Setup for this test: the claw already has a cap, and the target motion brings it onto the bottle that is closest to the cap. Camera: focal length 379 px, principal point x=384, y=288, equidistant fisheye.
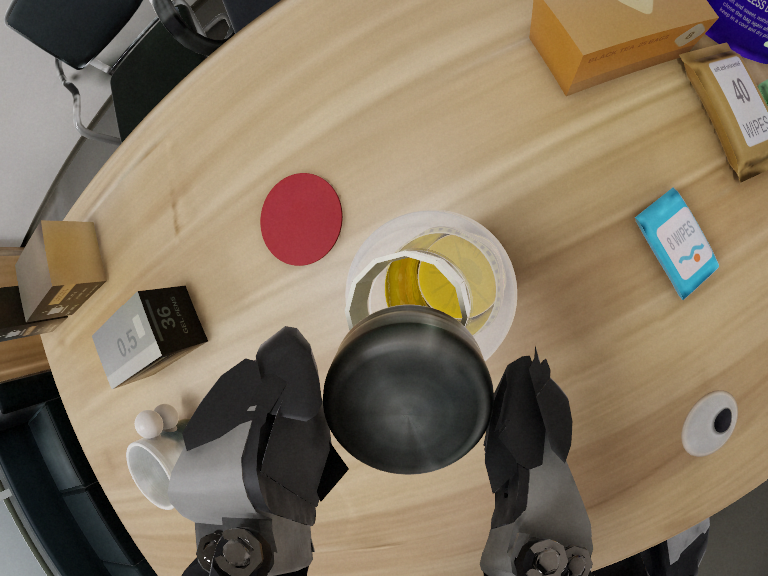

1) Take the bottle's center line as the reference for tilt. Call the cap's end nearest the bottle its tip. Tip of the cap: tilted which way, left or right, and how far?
12° to the left

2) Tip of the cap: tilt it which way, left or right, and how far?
12° to the right

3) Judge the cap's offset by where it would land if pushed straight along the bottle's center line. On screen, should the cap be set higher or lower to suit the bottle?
higher

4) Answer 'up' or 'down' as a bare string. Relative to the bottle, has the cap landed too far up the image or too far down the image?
down

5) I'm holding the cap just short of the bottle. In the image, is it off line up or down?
down

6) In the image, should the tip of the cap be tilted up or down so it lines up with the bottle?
down

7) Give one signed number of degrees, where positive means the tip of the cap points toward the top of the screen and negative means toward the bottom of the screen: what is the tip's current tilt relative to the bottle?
8

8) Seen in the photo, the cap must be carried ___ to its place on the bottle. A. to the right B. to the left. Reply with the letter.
B

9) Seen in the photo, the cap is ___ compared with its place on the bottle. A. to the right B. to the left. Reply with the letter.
A

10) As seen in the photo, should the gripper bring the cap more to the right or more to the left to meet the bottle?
It should bring it more to the left.
